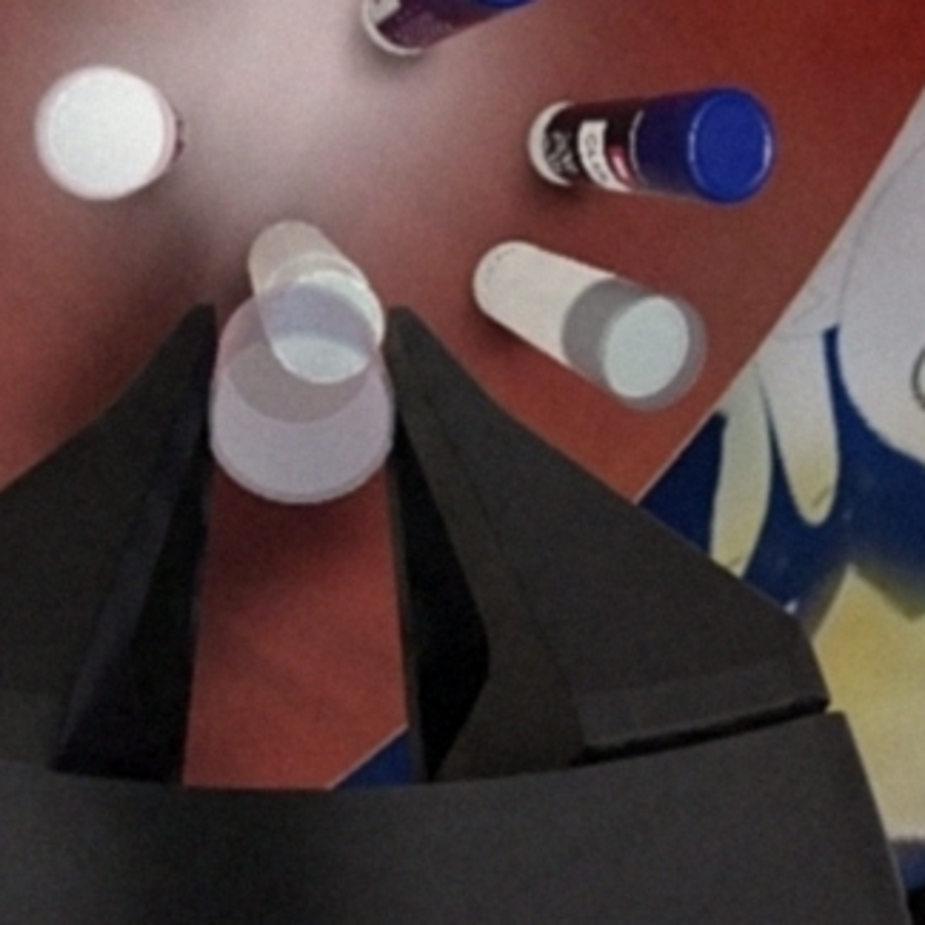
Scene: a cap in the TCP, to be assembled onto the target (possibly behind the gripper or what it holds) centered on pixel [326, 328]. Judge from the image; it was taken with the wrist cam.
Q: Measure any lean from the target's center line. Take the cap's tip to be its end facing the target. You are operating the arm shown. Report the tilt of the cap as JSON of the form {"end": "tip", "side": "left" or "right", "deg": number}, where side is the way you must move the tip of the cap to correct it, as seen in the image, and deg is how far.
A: {"end": "tip", "side": "left", "deg": 4}

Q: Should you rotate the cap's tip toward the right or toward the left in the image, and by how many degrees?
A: Toward the left, 4°

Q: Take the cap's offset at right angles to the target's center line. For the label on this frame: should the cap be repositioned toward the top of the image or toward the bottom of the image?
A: Bottom

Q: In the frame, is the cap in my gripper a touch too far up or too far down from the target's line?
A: up

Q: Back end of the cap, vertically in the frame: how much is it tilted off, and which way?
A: 6°, down

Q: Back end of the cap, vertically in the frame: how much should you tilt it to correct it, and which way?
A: 6°, up
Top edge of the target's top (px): (327, 271)
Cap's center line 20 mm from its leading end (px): (301, 408)
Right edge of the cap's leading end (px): (378, 357)
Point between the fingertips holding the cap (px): (301, 337)
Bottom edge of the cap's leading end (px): (298, 429)
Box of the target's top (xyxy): [269, 271, 383, 382]
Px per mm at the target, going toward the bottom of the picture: 5.0
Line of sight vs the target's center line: 15°
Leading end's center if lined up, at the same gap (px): (349, 369)
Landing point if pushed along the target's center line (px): (285, 318)
